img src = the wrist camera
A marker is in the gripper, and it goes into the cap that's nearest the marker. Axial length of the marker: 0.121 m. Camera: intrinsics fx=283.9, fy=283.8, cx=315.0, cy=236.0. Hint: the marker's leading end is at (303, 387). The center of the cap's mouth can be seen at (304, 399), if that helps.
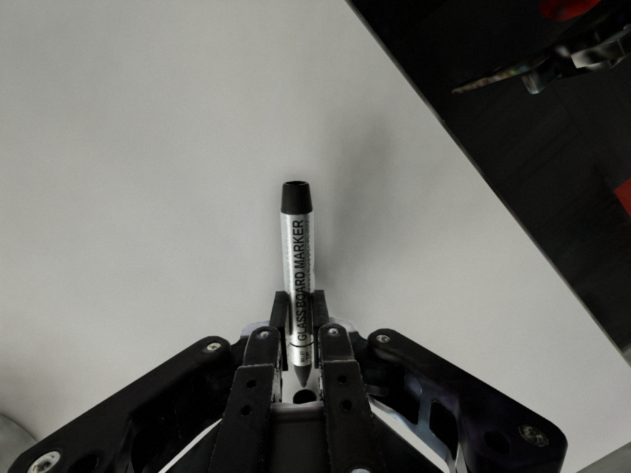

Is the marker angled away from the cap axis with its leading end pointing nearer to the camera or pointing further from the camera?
Further
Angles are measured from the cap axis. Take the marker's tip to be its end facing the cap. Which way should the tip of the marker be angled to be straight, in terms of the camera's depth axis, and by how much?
Toward the camera, 3°
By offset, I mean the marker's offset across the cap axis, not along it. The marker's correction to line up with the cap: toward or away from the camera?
Away
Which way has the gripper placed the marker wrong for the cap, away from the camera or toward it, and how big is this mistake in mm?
Toward the camera, 8.2 mm.
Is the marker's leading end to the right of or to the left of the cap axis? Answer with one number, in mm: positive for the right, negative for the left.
-0.5
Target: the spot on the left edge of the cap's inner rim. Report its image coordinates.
(294, 399)
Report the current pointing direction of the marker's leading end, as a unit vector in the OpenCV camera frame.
[0.01, 0.94, 0.35]
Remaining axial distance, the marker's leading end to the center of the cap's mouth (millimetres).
17.7 mm
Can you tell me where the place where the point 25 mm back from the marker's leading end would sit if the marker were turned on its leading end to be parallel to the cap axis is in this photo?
(301, 352)
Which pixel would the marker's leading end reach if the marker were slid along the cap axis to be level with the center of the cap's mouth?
(304, 410)
